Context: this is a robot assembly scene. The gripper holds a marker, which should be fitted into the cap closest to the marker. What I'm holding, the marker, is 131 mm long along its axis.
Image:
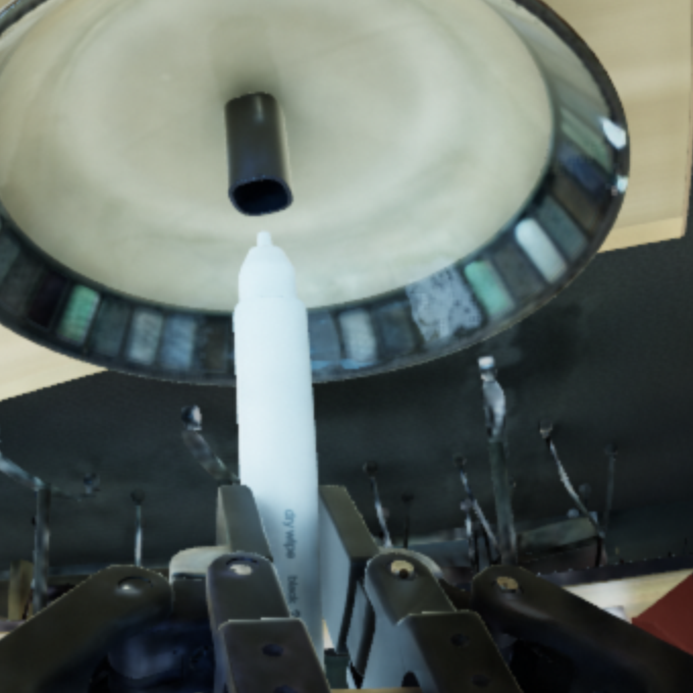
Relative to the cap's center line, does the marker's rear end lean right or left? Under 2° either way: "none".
none

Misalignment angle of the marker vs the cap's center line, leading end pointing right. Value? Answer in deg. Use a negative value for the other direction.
0

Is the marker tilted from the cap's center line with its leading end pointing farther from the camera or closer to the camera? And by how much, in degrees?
1° closer

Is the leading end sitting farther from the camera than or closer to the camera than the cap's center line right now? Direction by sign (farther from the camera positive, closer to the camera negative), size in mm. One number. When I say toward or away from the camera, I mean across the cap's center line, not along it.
-7.0

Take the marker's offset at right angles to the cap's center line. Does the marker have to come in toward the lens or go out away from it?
out
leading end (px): [263, 233]
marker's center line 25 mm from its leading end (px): [269, 313]
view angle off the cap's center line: 51°
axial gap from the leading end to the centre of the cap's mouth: 18.2 mm
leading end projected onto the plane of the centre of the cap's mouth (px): [259, 181]
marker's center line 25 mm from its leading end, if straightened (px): [269, 313]
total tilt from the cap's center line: 1°
